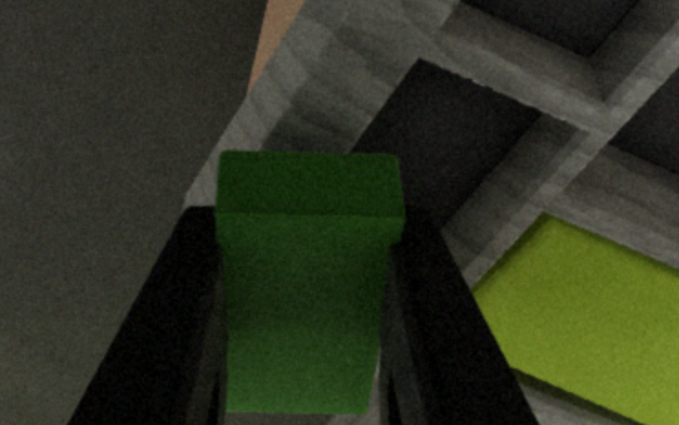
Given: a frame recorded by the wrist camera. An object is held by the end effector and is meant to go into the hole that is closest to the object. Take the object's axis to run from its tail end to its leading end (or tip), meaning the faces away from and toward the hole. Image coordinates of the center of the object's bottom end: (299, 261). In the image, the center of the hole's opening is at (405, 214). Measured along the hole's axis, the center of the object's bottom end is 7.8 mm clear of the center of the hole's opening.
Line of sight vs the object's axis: 61°
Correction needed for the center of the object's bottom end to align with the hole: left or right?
Right
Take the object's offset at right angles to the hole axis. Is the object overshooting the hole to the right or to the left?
left
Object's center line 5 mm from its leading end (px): (300, 304)
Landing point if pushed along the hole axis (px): (304, 205)
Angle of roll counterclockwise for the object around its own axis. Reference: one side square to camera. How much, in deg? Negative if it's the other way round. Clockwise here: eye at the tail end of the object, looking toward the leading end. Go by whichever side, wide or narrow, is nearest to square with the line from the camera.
-3
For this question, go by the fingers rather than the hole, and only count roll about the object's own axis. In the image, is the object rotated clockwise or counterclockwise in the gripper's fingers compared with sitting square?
clockwise
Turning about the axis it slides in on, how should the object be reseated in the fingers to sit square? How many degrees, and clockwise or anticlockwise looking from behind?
2 degrees anticlockwise
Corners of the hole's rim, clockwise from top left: (418, 60), (585, 134), (394, 340), (253, 282)
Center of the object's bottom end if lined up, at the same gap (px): (408, 271)
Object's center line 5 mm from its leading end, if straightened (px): (296, 301)
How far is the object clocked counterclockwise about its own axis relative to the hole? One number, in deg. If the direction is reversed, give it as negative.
23
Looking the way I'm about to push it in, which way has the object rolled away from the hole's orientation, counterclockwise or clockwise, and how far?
Counterclockwise, 23°.
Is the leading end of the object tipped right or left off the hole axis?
Left
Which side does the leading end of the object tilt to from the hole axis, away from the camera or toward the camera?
Toward
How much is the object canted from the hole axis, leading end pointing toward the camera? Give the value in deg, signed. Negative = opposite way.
7
